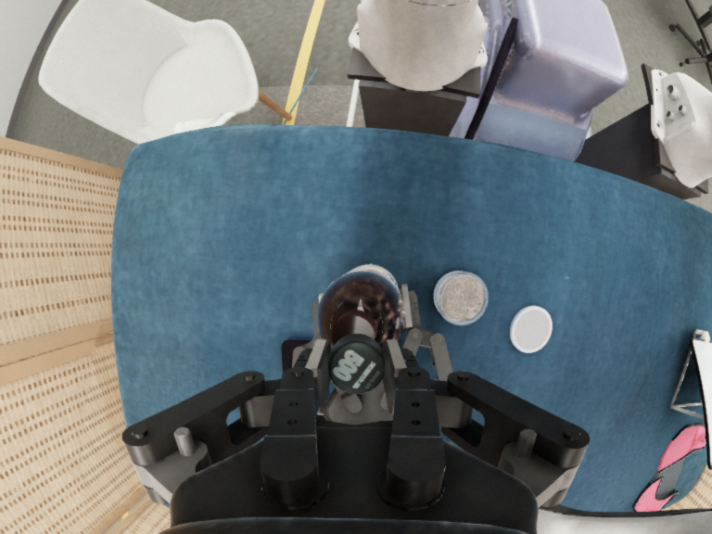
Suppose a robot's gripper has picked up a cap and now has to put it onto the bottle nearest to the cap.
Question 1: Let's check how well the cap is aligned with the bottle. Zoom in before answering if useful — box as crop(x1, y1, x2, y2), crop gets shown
crop(300, 280, 450, 430)
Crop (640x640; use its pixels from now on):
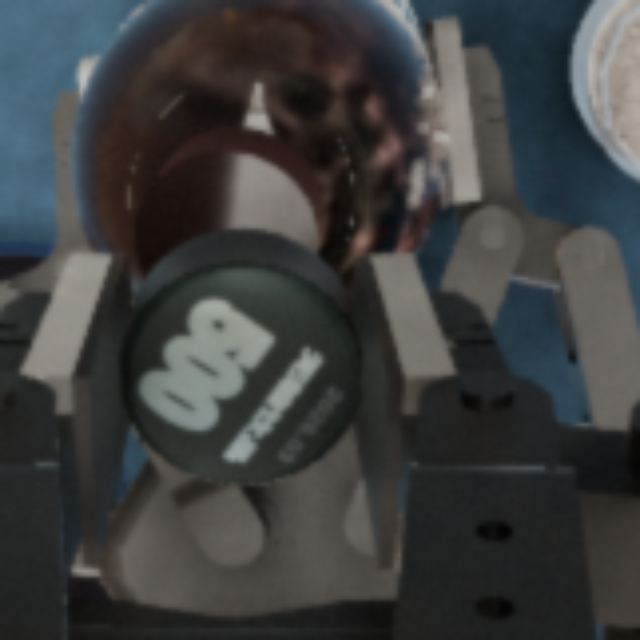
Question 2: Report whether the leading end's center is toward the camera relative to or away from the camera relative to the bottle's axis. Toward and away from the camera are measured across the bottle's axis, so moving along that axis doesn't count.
away
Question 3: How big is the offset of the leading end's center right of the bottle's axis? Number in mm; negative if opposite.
6
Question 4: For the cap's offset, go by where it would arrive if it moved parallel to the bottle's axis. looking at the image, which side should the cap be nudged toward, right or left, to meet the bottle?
left
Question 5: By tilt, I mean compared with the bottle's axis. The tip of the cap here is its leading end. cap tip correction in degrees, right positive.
5
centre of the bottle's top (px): [225, 241]
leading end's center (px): [242, 334]
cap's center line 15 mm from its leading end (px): [241, 379]
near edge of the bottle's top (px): [253, 155]
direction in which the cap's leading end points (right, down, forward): [0.01, -0.05, 1.00]
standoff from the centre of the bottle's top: 9 mm
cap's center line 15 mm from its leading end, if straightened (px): [229, 377]
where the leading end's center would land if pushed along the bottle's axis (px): [248, 311]
